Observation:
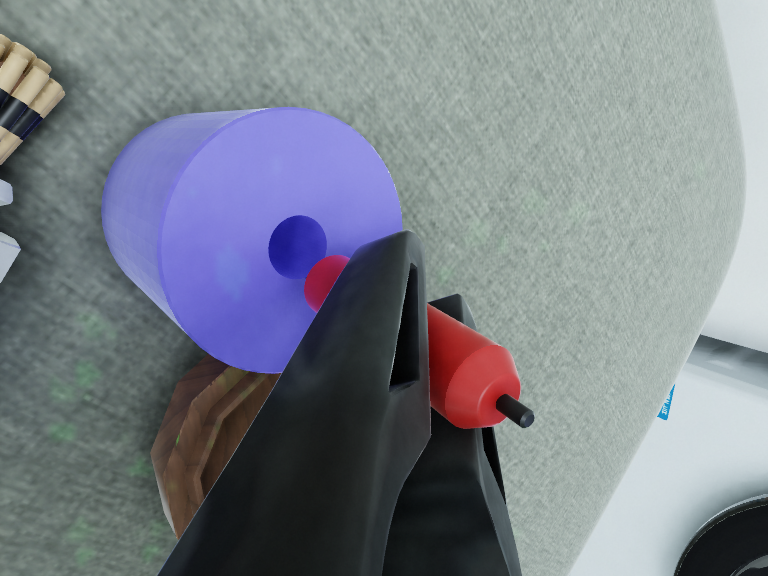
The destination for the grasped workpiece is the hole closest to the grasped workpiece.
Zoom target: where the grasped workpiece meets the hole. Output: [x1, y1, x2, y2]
[190, 120, 560, 490]
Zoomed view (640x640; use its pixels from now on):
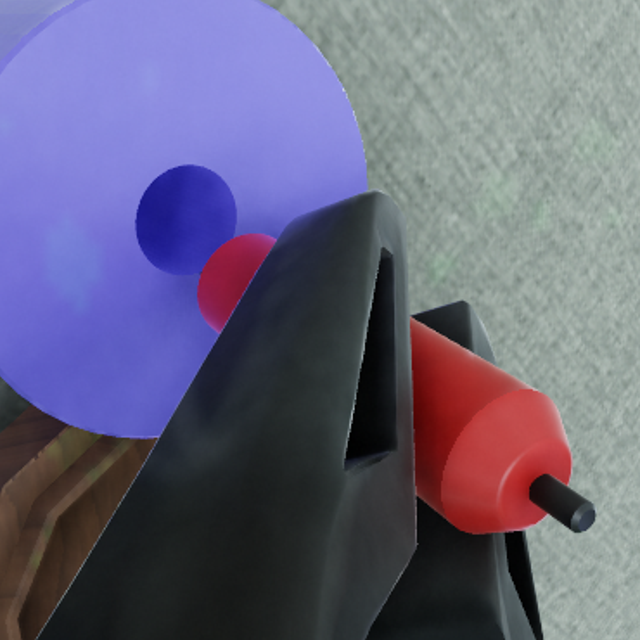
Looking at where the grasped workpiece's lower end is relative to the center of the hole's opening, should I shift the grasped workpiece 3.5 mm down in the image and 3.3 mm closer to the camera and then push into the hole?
Not yet. That move goes the wrong way. Tilt the grasped workpiece's tail end 6° up in the image, pivoting on its leading end. Shift the grasped workpiece 3.5 mm up in the image and 3.3 mm closer to the camera. Then push it straight in.
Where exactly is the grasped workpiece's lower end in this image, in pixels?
[246, 284]
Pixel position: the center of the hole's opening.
[187, 220]
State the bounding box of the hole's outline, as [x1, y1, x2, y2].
[135, 164, 236, 275]
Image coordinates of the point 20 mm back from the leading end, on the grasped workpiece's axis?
[369, 369]
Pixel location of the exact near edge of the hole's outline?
[140, 200]
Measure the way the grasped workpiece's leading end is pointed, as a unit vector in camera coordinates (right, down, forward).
[-0.54, -0.32, 0.78]
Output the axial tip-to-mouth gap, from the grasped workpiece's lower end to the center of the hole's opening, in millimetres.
8.7
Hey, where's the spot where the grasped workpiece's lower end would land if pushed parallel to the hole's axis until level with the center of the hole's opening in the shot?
[201, 265]
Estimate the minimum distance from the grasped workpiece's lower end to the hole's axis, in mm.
4.8
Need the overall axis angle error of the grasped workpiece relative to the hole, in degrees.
6
